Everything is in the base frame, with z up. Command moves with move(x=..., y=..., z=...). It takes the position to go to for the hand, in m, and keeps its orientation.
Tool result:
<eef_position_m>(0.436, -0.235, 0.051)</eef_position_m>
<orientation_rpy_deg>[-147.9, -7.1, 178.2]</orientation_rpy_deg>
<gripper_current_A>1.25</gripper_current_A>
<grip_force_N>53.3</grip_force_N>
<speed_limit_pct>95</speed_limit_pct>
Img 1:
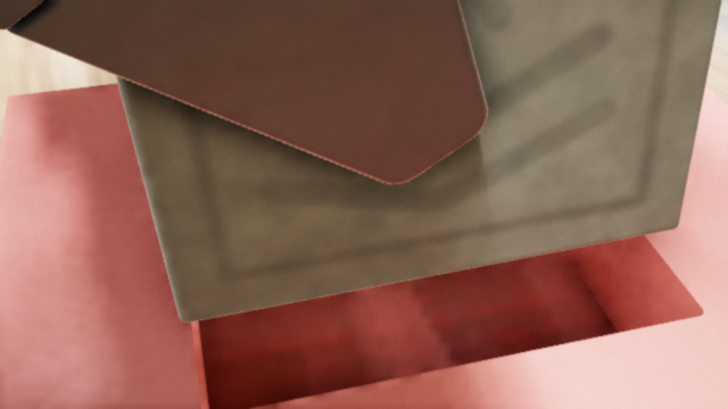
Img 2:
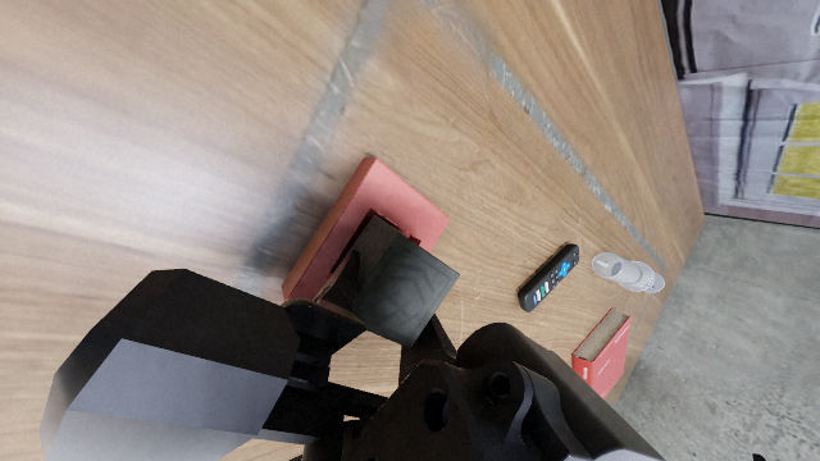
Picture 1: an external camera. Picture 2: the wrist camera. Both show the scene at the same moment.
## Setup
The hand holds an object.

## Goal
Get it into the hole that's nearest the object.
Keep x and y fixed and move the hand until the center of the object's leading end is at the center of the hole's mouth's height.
move(x=0.436, y=-0.235, z=0.043)
